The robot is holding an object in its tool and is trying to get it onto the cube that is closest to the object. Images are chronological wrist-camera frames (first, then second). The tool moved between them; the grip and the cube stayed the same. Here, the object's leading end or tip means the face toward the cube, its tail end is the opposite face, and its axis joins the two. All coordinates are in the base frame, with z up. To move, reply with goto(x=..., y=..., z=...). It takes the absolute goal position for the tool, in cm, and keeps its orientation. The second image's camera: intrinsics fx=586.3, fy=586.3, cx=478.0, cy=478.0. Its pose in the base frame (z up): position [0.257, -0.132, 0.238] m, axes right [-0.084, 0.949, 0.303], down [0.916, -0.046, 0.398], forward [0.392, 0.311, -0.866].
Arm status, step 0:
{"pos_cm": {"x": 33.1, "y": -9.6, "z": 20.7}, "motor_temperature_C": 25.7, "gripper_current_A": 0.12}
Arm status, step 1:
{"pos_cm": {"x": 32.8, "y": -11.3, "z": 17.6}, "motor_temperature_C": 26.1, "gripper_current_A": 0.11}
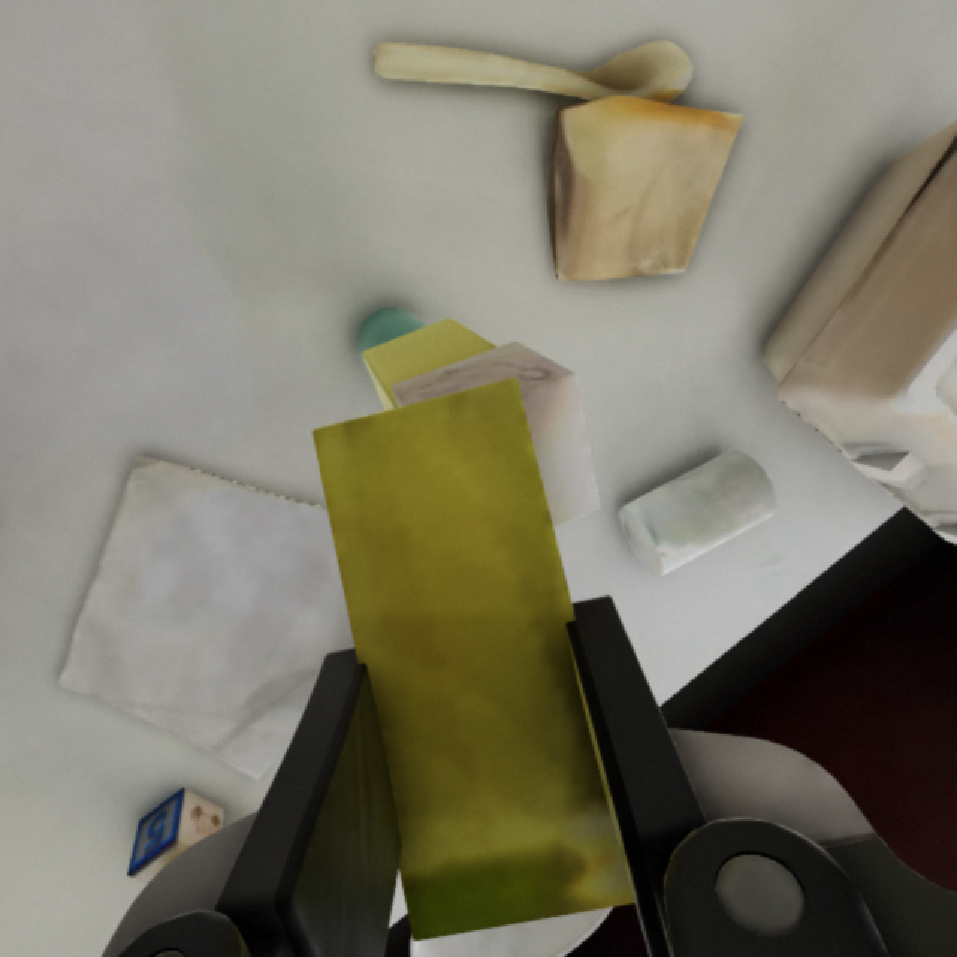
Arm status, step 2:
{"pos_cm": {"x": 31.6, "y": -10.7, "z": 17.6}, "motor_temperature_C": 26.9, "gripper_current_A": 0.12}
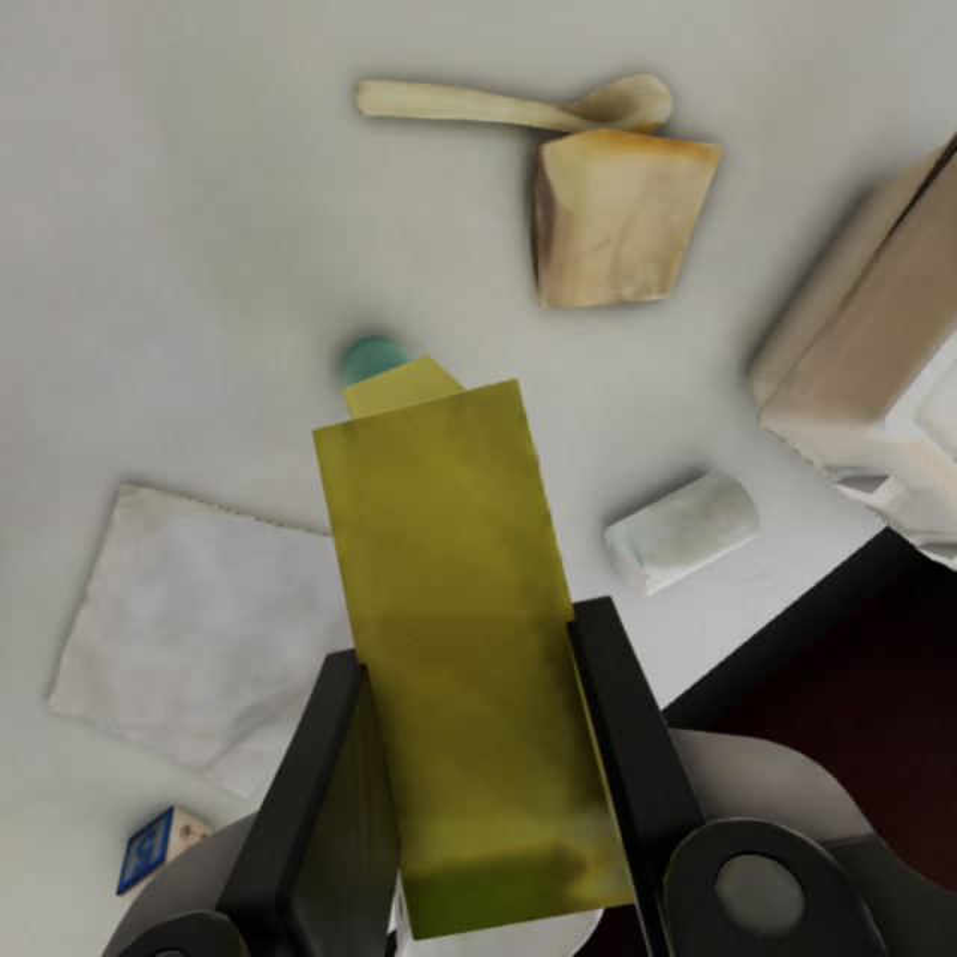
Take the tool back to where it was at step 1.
goto(x=32.8, y=-11.3, z=17.6)

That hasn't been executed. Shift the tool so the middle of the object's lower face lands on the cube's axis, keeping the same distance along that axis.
goto(x=31.5, y=-10.0, z=17.6)

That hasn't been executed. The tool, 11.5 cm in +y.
goto(x=31.6, y=0.8, z=17.6)
